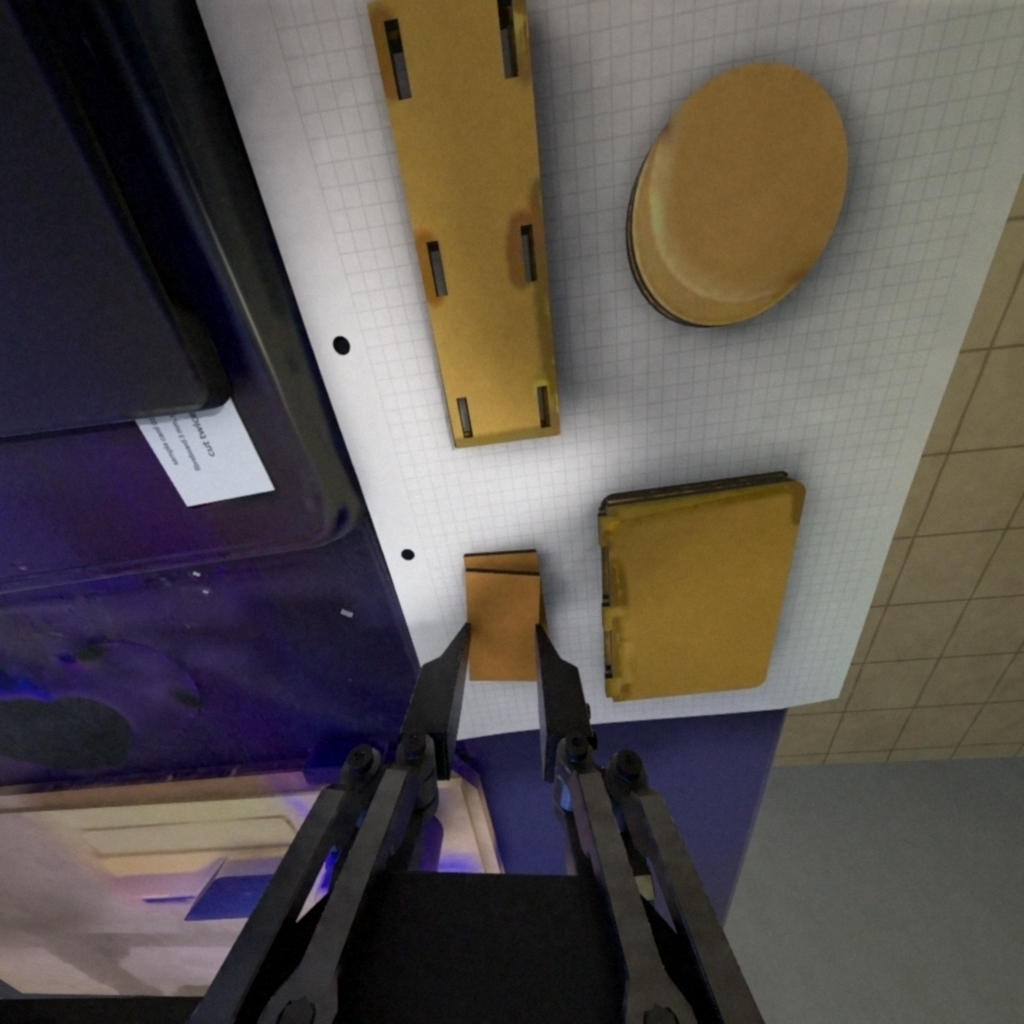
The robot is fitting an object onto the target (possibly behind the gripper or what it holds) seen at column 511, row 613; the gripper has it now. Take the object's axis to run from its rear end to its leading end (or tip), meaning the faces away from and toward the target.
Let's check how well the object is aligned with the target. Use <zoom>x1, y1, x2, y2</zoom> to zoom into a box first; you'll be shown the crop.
<zoom>350, 460, 600, 710</zoom>
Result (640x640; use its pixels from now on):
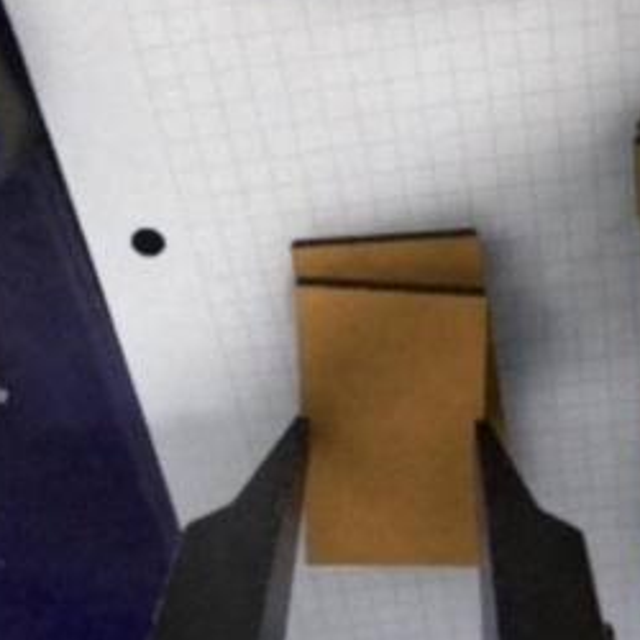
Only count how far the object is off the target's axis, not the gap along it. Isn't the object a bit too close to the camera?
No
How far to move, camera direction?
7.0 mm toward the camera.
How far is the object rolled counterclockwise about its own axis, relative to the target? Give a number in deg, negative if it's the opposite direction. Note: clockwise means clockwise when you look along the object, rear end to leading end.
-8
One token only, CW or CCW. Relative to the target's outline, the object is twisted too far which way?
CW
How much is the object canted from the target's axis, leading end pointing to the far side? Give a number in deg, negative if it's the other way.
0
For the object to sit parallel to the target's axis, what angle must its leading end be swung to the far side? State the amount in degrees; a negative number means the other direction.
0
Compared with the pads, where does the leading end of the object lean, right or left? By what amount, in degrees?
Unclear from this view: probably between 23° left and 12° right. I'd look again from closer, or from another side.
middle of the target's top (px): x=412, y=391
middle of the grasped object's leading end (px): x=394, y=427
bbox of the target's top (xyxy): [288, 229, 518, 528]
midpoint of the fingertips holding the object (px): x=392, y=425
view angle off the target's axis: 40°
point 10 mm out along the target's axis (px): x=411, y=432
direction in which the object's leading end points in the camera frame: [0.01, -0.41, 0.91]
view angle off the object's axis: 43°
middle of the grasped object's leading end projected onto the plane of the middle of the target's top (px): x=395, y=423
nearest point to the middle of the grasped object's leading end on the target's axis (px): x=412, y=396
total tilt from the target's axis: 0°
